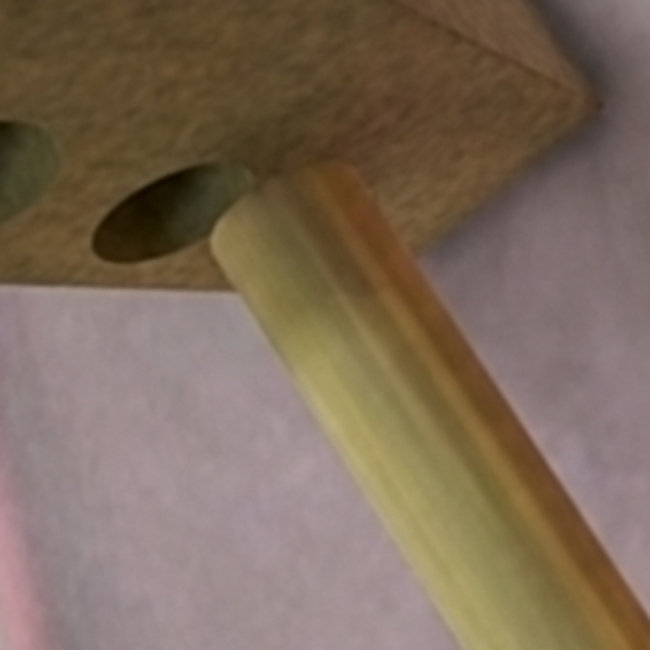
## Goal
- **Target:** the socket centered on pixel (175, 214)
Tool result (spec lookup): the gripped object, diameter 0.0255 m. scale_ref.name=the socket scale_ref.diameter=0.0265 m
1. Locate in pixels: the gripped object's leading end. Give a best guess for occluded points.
(282, 207)

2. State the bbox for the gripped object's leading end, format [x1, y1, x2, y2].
[206, 157, 354, 255]

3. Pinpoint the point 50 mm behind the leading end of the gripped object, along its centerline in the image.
(452, 470)

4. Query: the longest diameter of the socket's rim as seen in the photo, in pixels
176 px

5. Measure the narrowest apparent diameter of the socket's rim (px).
74 px

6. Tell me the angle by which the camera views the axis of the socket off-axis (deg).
65°

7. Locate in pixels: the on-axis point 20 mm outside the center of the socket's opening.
(239, 318)

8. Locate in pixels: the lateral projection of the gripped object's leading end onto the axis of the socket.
(202, 257)

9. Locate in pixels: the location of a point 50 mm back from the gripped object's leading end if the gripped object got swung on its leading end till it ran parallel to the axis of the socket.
(449, 472)

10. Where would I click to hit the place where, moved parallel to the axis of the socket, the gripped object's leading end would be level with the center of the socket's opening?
(255, 164)

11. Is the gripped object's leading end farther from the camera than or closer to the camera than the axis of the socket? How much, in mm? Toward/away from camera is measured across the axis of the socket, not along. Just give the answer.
closer, 2 mm

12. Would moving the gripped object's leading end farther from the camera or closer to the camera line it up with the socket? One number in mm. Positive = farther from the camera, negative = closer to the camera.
2

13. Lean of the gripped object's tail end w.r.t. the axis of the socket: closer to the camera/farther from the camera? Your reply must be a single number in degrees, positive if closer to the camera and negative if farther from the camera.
0

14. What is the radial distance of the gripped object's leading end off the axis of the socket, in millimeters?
15 mm
